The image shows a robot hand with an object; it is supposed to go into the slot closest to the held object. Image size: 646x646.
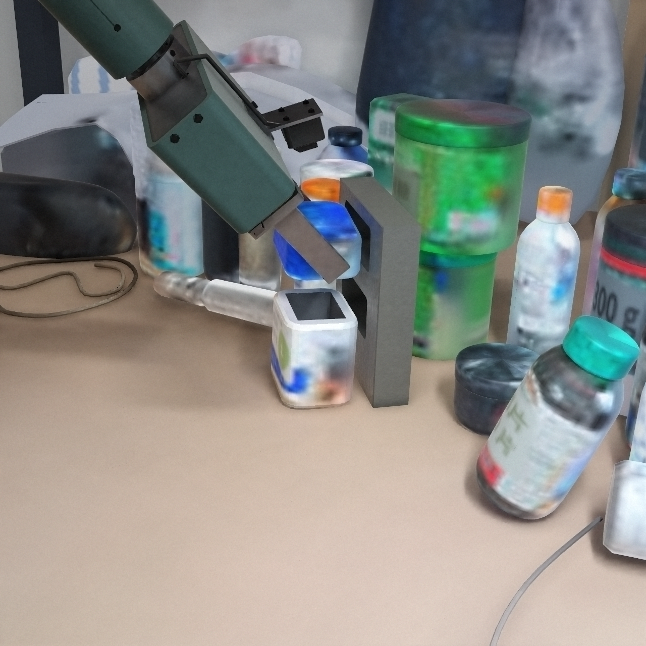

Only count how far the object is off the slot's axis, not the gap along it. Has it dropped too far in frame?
Yes
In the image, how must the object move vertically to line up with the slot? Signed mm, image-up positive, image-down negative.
+1.9 mm
